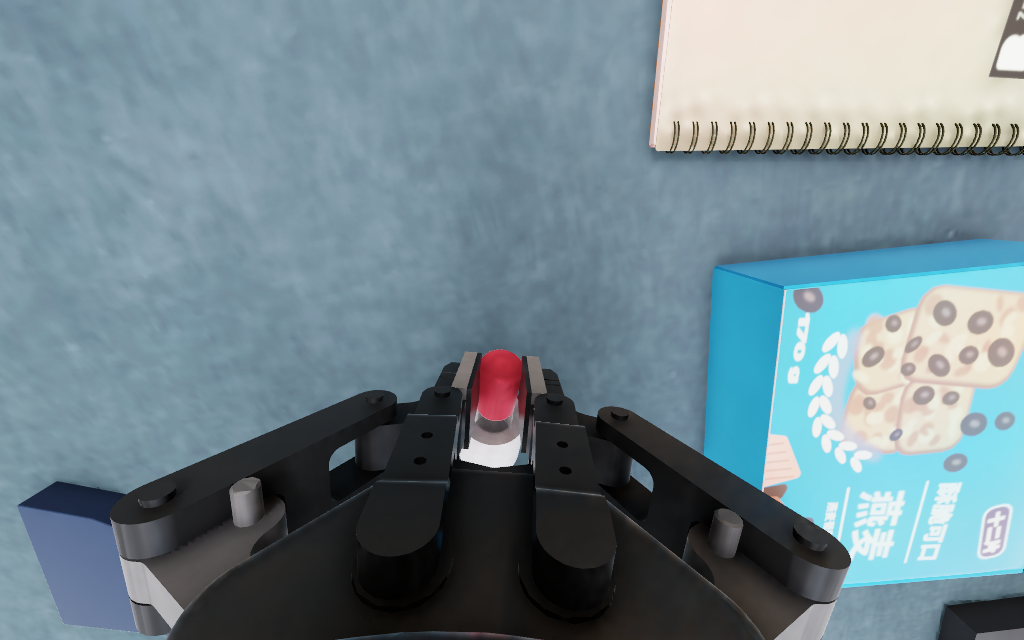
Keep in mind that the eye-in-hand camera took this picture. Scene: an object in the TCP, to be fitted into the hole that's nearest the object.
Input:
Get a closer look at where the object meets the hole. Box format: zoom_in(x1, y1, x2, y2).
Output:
zoom_in(440, 350, 550, 460)
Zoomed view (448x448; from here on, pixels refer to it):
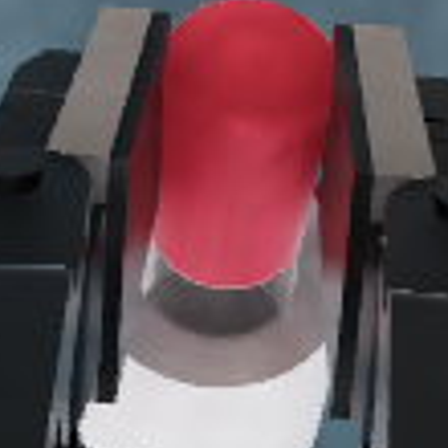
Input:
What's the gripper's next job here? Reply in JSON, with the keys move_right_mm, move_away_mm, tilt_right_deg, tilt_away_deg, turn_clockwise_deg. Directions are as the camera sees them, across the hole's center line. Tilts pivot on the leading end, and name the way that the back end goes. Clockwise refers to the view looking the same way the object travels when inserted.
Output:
{"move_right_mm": -0.3, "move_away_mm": 0.1, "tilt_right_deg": 0, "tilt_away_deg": 0, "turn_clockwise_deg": 0}
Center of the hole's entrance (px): (217, 265)
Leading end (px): (225, 225)
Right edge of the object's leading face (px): (304, 236)
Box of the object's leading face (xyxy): [147, 161, 304, 294]
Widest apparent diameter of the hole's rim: 160 px
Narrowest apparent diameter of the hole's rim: 137 px
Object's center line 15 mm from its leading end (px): (238, 143)
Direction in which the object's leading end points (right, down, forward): [-0.12, 0.73, 0.68]
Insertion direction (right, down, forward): [-0.11, 0.73, 0.68]
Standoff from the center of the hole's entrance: 8.3 mm
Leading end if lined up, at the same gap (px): (223, 224)
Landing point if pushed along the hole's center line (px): (220, 266)
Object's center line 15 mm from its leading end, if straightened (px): (237, 143)
